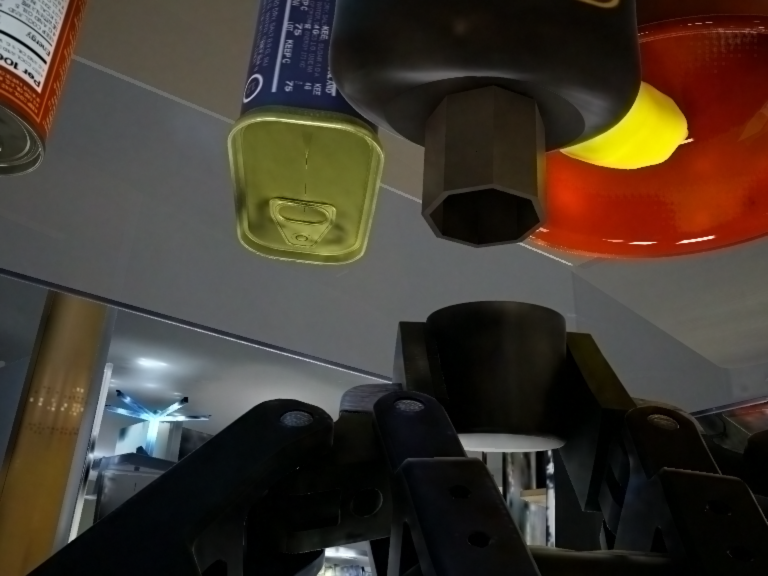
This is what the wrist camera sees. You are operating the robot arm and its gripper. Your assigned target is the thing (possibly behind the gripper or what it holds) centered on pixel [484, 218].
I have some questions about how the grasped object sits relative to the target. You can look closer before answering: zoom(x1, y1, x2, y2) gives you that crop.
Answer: zoom(260, 150, 680, 570)
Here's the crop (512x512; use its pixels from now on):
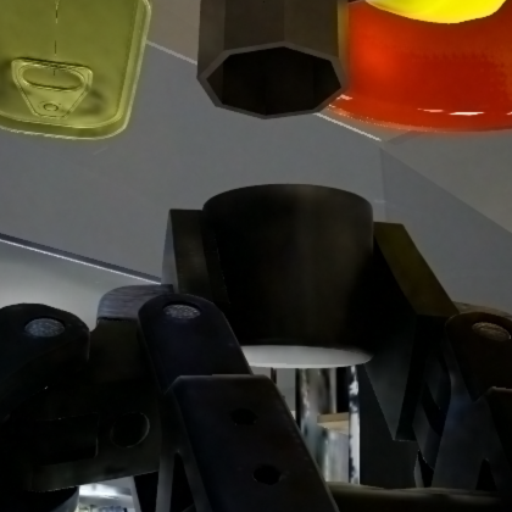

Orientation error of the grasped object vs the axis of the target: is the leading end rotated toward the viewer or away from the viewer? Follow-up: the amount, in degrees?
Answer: toward, 6°

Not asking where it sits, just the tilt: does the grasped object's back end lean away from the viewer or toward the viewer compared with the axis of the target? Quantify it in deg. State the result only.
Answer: away, 6°

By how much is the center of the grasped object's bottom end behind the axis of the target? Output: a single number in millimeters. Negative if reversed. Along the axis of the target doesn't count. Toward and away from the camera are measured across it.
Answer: +21.4

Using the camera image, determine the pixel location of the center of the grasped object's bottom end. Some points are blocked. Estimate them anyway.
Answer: (286, 208)

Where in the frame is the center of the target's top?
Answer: (273, 83)

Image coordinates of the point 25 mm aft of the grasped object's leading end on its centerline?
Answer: (285, 349)

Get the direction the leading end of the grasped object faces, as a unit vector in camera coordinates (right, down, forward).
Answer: [0.05, -0.95, 0.32]

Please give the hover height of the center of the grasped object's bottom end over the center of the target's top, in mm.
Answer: 13.4 mm

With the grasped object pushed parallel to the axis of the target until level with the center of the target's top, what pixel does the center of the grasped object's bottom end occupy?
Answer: (286, 142)
